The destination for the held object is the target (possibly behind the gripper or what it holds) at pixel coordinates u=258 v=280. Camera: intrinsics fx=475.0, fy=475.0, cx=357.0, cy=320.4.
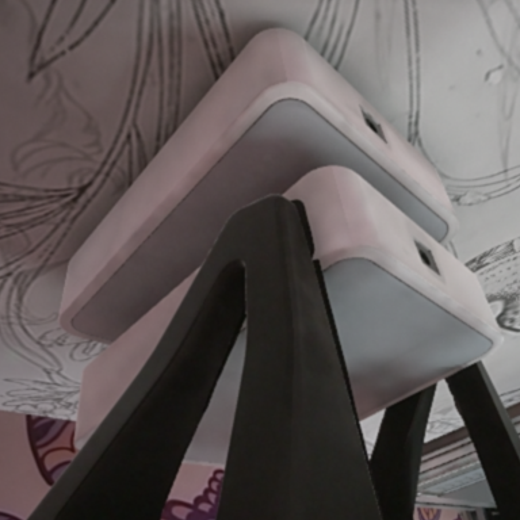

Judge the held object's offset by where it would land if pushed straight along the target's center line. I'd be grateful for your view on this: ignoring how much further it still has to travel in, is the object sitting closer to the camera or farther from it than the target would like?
farther
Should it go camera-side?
Yes.
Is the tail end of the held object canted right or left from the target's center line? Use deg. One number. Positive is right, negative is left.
1.1
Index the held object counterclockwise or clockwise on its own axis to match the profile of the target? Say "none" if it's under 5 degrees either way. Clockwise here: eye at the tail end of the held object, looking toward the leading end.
none
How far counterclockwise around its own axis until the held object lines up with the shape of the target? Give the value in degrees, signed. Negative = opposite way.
1.9
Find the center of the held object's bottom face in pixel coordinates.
[280, 325]
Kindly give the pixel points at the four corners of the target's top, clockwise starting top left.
[287, 62], [471, 230], [245, 382], [45, 330]
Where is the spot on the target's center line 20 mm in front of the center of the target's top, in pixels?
[264, 341]
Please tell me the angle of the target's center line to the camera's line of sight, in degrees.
51.0 degrees
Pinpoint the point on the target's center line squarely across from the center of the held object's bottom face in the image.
[261, 307]
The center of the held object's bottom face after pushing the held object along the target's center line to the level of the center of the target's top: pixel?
[277, 299]
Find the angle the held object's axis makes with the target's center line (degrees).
1.1 degrees
